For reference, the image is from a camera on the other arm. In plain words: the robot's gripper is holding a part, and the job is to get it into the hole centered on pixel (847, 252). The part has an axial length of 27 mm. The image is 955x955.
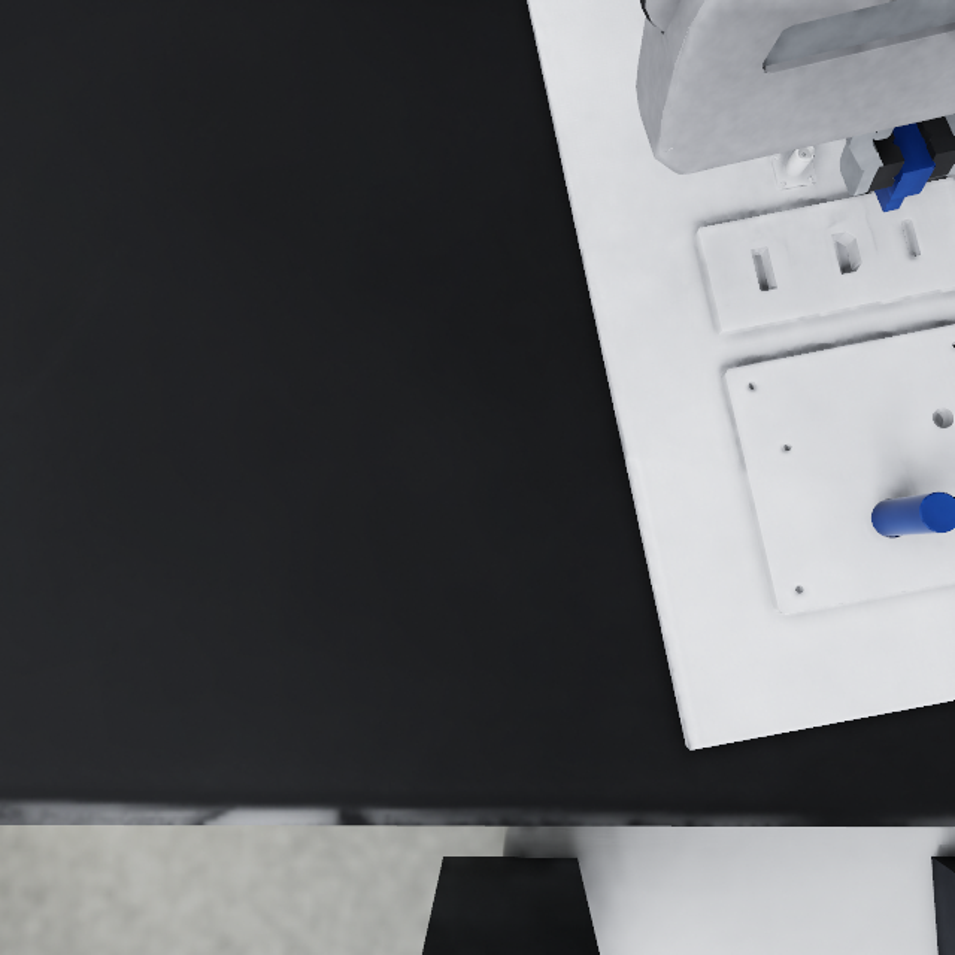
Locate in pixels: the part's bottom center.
(886, 193)

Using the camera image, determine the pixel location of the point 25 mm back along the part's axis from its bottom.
(908, 150)

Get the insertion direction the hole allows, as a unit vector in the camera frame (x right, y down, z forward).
[0.04, 0.10, 0.99]

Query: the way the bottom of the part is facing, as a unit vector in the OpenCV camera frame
[0.14, 0.32, 0.94]

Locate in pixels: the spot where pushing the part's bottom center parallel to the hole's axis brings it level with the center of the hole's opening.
(850, 228)

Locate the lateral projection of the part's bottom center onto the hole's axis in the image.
(883, 219)

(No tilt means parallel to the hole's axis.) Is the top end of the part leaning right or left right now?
Left

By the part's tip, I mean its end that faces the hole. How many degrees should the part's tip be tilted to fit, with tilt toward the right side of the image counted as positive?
-6.2°

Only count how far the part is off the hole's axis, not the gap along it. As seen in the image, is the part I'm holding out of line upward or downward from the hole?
upward

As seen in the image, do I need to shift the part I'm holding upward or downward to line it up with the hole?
downward

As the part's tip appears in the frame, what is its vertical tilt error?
Tip tilted down

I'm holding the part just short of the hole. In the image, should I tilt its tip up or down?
Up
